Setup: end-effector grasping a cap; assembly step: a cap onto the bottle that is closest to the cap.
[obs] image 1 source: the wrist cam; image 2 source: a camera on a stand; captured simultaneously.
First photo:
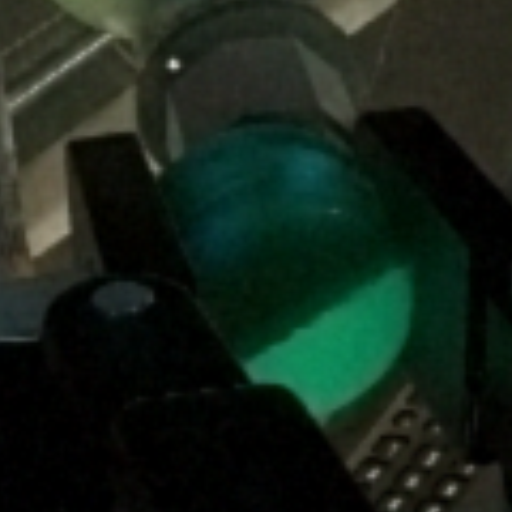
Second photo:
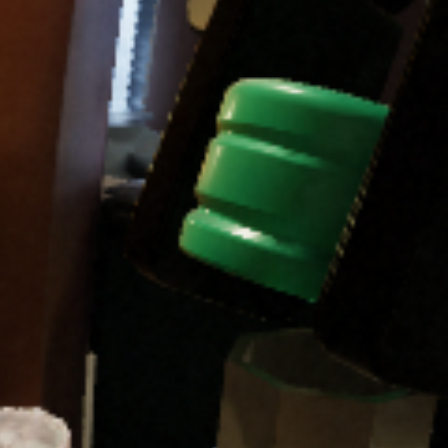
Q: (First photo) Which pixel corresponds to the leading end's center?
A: [256, 236]

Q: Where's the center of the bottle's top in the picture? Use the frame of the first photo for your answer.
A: [277, 183]

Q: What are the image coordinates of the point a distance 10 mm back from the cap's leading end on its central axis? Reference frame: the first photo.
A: [277, 284]

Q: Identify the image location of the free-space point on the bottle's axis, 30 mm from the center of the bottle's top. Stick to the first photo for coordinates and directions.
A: [343, 388]

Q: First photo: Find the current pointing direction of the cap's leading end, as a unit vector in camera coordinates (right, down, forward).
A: [-0.05, -0.40, 0.92]

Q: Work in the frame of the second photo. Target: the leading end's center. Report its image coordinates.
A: [308, 286]

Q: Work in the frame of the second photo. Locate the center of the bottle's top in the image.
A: [335, 361]

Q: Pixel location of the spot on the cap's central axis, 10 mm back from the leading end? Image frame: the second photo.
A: [339, 185]

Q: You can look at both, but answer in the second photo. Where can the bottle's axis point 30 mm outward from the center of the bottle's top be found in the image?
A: [377, 40]

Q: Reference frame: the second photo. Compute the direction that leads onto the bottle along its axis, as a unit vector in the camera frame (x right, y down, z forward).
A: [-0.12, 0.99, 0.10]

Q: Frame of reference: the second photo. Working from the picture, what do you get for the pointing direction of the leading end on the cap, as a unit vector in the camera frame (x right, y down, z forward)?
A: [-0.29, 0.96, -0.04]

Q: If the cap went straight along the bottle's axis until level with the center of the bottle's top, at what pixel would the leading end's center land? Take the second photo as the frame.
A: [300, 351]

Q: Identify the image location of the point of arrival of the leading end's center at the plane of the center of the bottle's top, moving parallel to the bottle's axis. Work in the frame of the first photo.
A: [244, 196]

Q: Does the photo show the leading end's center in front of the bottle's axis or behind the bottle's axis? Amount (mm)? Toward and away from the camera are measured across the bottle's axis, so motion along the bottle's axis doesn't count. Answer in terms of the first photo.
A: 0 mm

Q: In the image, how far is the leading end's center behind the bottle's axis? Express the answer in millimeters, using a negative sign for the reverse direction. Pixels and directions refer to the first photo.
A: 0

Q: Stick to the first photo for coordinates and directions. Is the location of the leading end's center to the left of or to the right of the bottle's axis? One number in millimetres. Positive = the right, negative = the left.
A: -4

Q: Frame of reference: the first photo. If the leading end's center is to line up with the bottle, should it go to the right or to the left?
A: right

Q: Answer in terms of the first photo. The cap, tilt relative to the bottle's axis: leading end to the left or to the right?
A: left

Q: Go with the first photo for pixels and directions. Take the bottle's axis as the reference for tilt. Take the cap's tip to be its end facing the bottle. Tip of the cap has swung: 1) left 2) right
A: 1

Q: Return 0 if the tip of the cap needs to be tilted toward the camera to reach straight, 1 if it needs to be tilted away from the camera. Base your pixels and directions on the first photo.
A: 0

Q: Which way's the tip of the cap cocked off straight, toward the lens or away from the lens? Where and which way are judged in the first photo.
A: Away
